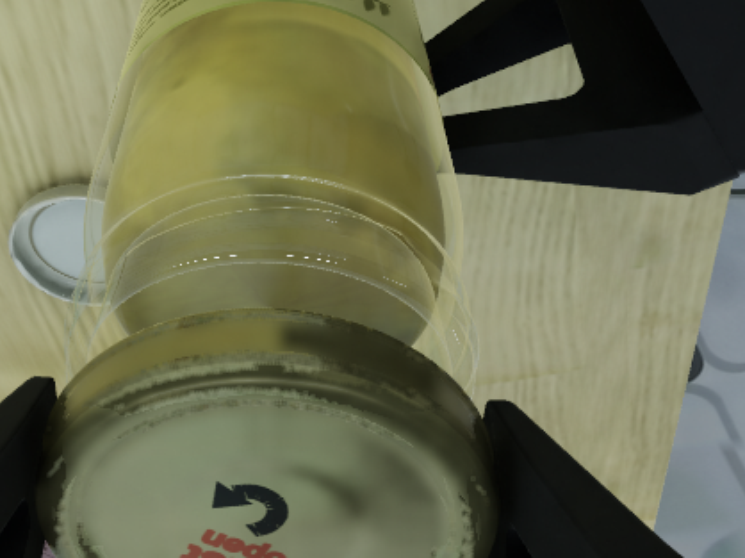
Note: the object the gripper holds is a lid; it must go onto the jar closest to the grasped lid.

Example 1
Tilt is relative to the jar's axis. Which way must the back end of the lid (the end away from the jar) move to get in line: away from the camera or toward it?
Away from the camera
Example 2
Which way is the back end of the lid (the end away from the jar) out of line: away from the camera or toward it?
Toward it
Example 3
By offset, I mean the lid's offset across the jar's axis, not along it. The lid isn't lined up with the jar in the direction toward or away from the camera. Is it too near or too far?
Too far
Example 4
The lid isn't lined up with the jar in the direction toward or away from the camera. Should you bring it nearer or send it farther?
Nearer
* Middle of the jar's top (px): (267, 395)
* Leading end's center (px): (265, 472)
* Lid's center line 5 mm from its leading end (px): (264, 507)
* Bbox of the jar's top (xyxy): [64, 250, 475, 502]
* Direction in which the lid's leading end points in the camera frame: [0.05, -0.50, 0.86]
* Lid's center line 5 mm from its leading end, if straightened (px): (264, 510)
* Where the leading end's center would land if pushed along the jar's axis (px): (265, 441)
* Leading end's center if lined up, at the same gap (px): (266, 426)
